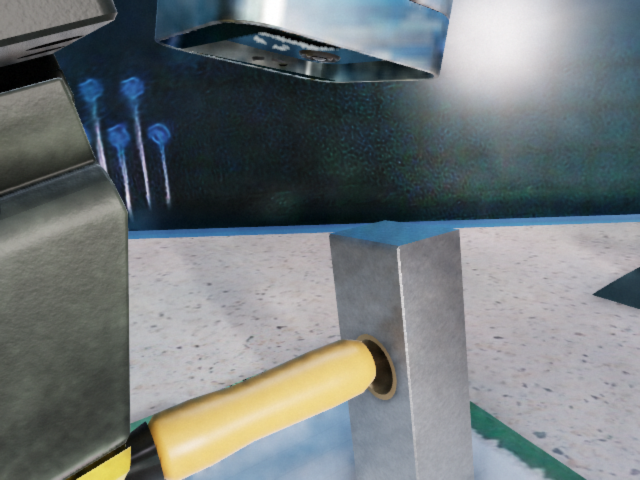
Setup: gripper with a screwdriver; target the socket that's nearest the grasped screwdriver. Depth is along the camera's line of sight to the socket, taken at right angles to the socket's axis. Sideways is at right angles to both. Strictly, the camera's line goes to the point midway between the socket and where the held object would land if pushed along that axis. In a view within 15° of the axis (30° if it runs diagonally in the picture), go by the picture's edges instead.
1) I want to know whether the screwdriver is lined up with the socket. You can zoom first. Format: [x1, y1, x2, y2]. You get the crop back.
[120, 150, 450, 480]
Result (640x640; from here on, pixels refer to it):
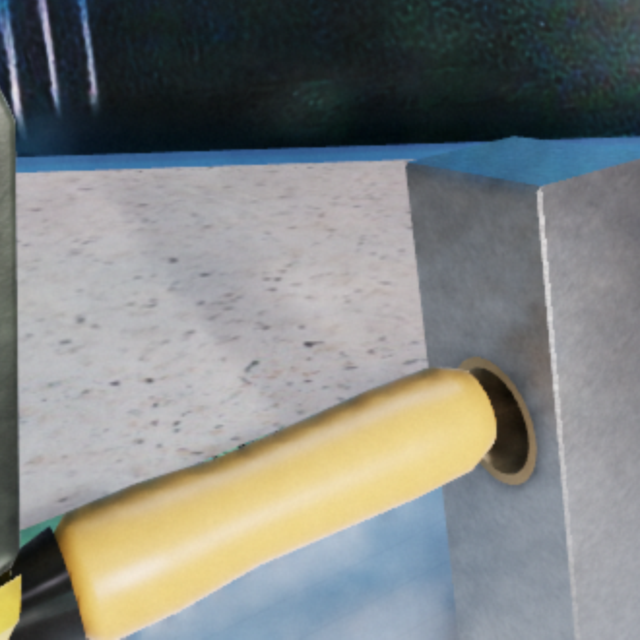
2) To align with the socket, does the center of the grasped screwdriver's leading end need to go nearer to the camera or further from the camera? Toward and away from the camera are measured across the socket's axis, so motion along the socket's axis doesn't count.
Further
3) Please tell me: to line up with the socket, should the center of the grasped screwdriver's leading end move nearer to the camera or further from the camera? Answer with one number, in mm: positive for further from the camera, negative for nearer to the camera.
+6.2
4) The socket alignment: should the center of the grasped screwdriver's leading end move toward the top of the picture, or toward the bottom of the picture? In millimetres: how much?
2.6 mm down
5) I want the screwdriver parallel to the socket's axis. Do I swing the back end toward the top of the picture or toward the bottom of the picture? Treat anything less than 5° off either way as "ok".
ok
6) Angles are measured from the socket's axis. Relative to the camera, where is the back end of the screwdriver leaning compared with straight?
Away from the camera
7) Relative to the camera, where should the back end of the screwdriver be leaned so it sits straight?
Toward the camera
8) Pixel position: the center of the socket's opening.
[492, 420]
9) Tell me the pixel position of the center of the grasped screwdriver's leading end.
[476, 406]
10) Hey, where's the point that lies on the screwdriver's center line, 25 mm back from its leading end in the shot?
[312, 478]
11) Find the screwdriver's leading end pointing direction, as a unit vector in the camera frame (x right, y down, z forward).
[0.85, -0.24, 0.47]
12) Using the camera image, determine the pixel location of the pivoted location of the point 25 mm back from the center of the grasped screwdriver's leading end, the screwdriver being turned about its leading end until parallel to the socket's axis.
[314, 473]
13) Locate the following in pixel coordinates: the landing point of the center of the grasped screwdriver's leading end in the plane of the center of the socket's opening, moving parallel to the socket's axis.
[507, 393]
